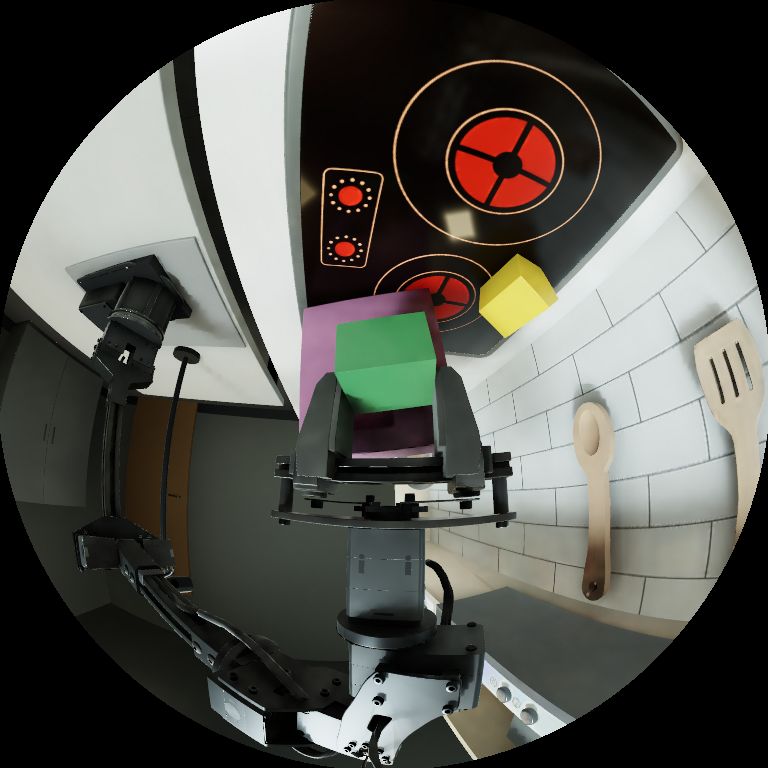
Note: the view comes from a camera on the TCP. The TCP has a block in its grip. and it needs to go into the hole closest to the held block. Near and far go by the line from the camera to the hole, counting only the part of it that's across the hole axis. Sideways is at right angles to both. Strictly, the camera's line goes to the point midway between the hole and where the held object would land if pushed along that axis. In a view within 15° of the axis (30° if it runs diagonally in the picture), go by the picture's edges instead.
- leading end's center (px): (391, 387)
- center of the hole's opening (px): (354, 404)
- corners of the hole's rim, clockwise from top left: (318, 384), (388, 374), (394, 426), (319, 434)
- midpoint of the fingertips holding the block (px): (390, 380)
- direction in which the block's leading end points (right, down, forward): [0.13, 0.52, 0.84]
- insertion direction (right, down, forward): [0.12, 0.36, 0.92]
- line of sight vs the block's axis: 31°
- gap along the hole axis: 16 mm
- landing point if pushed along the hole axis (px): (394, 396)

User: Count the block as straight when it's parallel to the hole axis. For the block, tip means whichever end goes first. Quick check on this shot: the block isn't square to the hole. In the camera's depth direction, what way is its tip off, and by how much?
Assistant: Toward the camera, 10°

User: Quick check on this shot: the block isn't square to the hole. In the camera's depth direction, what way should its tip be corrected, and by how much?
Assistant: Away from the camera, 10°

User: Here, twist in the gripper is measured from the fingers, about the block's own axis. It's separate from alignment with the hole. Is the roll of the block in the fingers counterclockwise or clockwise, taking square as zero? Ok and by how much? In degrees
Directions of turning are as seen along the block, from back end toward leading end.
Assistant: 6° counterclockwise
